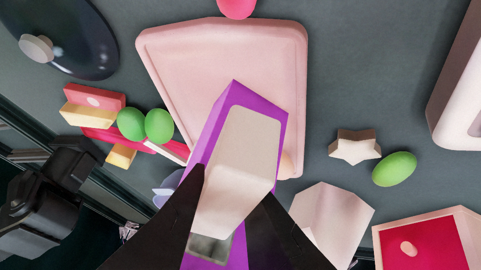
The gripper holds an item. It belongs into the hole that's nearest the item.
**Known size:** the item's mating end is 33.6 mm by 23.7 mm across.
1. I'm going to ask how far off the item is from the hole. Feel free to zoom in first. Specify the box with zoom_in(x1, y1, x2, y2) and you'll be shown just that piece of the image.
zoom_in(110, 20, 360, 270)
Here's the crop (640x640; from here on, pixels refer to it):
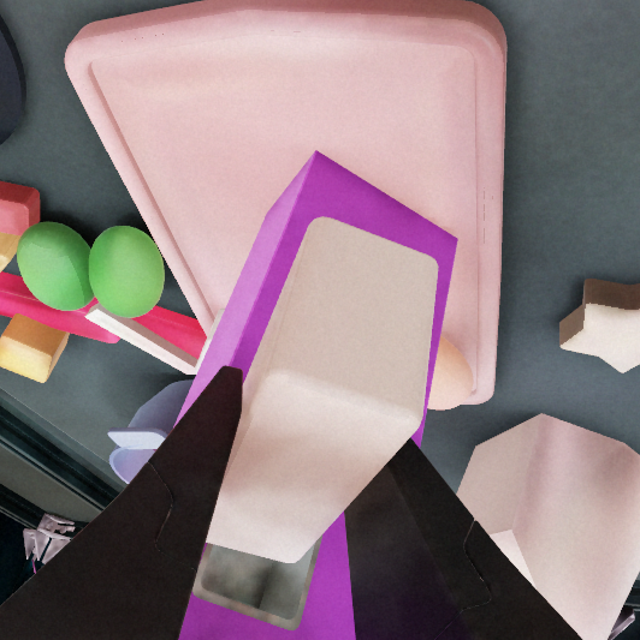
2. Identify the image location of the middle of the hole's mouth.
(269, 533)
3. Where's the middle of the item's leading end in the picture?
(262, 483)
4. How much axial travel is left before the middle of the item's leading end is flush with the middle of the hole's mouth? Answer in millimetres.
19.0 mm
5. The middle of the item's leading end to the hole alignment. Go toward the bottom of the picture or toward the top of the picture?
Down
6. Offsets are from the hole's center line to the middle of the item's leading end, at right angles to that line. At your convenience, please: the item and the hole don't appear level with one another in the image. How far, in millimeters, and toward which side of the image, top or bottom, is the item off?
Toward the top, 11.2 mm
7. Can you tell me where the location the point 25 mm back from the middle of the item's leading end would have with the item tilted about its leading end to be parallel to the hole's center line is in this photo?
(312, 456)
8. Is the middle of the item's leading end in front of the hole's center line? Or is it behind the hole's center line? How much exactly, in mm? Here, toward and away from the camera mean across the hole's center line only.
6.1 mm in front
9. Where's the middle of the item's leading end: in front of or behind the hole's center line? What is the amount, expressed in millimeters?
6.1 mm in front
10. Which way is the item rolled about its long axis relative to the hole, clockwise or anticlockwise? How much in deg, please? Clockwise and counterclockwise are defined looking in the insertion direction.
3° anticlockwise
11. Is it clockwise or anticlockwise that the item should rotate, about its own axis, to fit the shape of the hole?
Clockwise
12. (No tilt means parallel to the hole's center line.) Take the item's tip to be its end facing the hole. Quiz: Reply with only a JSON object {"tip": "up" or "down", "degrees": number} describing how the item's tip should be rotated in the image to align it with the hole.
{"tip": "up", "degrees": 12}
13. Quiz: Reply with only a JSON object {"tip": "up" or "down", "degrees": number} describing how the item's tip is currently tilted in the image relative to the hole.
{"tip": "down", "degrees": 12}
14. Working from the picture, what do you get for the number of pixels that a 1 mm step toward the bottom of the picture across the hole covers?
4.1
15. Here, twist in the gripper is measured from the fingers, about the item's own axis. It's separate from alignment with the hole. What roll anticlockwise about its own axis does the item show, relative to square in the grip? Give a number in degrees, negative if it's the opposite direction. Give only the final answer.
-7
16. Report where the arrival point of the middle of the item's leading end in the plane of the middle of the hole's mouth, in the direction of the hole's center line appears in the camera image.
(232, 500)
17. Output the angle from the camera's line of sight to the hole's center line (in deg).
26
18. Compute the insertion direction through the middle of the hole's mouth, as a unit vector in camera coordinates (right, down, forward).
[-0.49, 0.44, 0.76]
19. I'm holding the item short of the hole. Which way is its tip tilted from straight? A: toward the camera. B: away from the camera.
B
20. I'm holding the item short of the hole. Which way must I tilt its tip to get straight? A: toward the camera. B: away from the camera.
A
